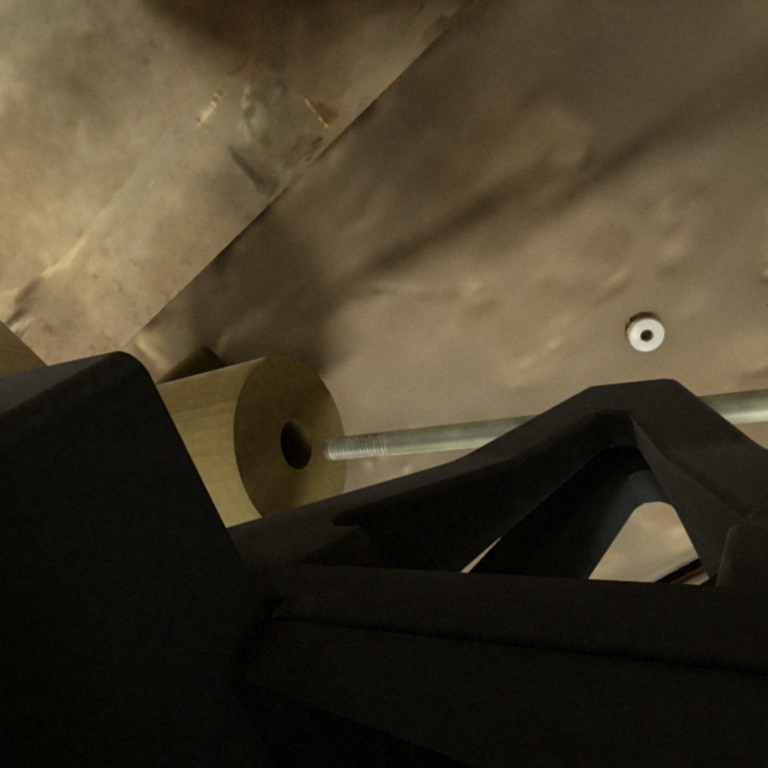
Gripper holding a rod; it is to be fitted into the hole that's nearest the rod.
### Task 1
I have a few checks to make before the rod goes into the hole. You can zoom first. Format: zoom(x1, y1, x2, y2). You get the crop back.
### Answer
zoom(240, 380, 420, 560)
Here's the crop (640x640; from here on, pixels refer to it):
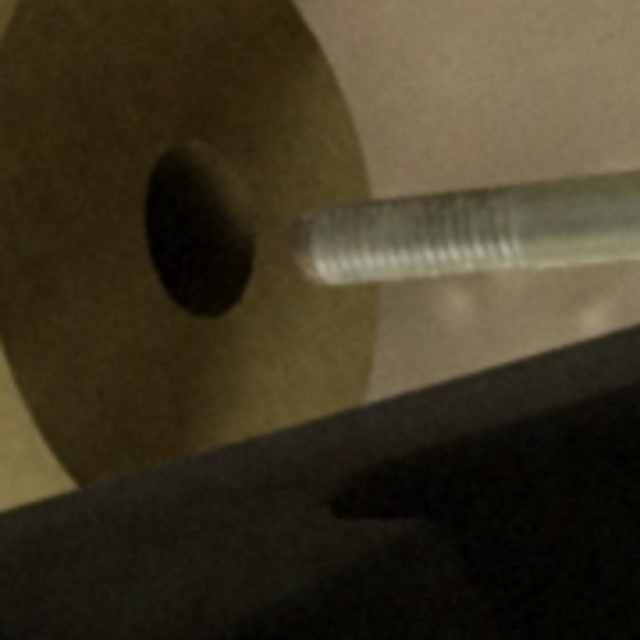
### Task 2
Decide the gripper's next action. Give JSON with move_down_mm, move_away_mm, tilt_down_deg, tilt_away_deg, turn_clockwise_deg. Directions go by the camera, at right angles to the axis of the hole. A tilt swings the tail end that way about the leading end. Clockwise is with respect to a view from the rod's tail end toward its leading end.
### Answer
{"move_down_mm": -2.0, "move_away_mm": -3.4, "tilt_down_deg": -3, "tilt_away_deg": 0, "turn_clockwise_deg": 0}
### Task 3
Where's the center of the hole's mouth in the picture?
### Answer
(201, 228)
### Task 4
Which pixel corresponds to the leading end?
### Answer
(295, 248)
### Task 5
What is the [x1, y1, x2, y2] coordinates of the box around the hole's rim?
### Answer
[144, 141, 254, 317]
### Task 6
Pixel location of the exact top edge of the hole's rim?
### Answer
(187, 140)
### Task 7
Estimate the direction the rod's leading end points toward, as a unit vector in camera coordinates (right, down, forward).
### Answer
[-0.86, 0.13, 0.49]
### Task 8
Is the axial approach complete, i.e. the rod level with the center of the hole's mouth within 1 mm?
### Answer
No
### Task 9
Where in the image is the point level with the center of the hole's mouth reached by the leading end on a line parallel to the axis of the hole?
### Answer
(241, 257)
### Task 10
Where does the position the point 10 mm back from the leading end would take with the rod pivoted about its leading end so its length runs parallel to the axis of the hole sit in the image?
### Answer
(441, 224)
